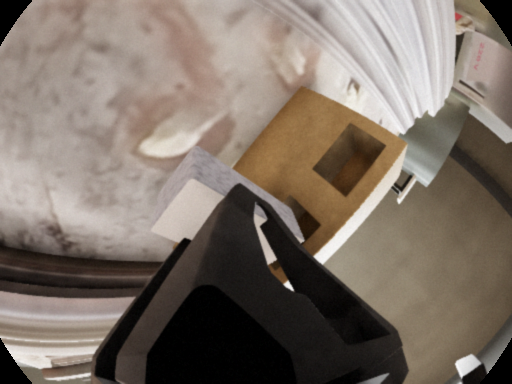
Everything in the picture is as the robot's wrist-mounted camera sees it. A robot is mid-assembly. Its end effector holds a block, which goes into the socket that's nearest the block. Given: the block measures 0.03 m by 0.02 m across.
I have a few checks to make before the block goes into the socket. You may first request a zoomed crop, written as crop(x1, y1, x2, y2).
crop(100, 110, 370, 380)
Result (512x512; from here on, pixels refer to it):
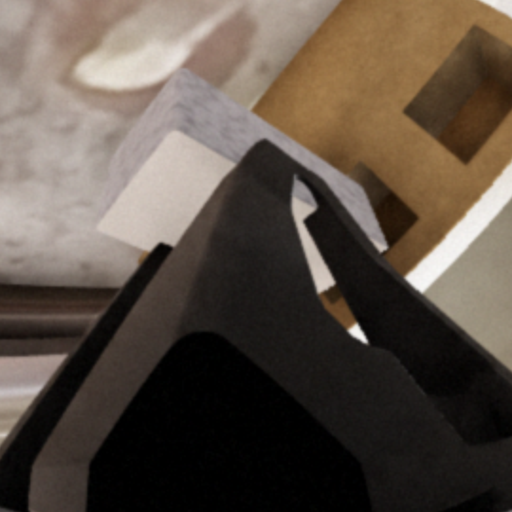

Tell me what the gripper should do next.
Tilt the block's rear end 13 degrees toward the bottom of the picture and 16 degrees to the near side, pivoting on its leading end. Turn it 13 degrees counterclockwise, as seen from its rear end. Shift the block 4.5 mm toward the top of the picture. Then guide it straight in.
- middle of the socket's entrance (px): (347, 232)
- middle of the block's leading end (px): (333, 247)
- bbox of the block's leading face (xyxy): [288, 188, 390, 305]
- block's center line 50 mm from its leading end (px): (168, 165)
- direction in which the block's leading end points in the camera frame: [0.70, 0.45, 0.56]
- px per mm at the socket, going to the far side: 3.2
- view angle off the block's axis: 45 degrees
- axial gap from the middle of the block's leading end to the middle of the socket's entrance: 5.2 mm
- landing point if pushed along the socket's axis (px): (342, 248)
